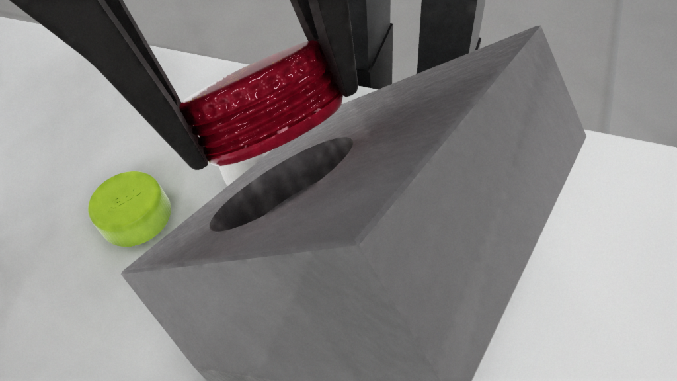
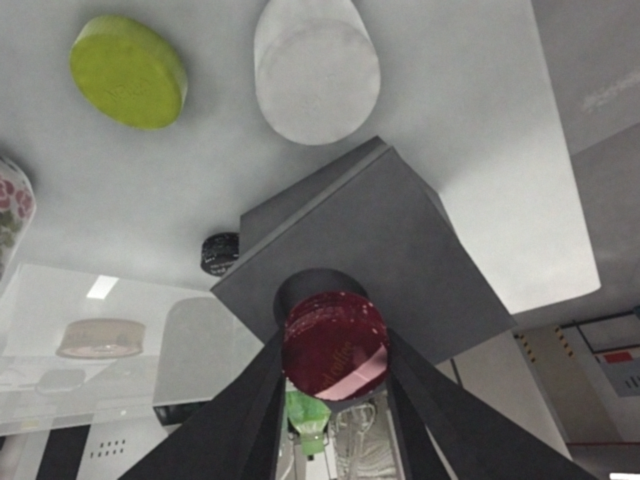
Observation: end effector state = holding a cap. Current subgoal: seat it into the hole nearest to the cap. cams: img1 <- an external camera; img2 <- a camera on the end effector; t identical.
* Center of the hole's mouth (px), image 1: (280, 181)
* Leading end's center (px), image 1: (277, 132)
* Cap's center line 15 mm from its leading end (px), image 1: (250, 78)
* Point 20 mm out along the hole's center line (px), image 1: (239, 115)
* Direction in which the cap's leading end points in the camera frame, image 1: [0.40, 0.85, 0.33]
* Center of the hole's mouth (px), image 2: (321, 312)
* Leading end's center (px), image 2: (334, 329)
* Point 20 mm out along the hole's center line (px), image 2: (316, 345)
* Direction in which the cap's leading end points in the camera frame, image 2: [0.01, -0.39, 0.92]
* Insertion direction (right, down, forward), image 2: [0.10, -0.34, 0.94]
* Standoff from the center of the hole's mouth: 11.4 mm
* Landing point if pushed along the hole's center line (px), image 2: (335, 312)
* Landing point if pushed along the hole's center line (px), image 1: (299, 168)
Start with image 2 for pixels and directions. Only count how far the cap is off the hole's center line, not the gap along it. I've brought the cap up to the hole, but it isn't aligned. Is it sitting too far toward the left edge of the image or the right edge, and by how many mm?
The right edge, 5.9 mm
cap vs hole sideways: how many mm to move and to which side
5.9 mm, left
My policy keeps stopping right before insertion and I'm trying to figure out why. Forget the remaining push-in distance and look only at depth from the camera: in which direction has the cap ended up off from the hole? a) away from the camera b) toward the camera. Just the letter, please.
b
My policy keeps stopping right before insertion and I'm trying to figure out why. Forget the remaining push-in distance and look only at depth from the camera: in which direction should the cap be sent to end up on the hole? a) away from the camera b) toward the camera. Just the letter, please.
a
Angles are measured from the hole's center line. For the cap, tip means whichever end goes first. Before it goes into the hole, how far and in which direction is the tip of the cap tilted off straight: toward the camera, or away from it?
2° toward the camera
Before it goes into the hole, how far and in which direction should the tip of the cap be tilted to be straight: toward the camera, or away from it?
2° away from the camera
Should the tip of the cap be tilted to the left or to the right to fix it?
The tip should be tilted to the right.
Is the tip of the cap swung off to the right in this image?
No.
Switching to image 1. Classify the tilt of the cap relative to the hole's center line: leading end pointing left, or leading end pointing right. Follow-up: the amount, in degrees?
Left, 5 degrees
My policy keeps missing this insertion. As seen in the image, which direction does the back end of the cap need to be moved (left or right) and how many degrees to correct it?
Left, 5 degrees
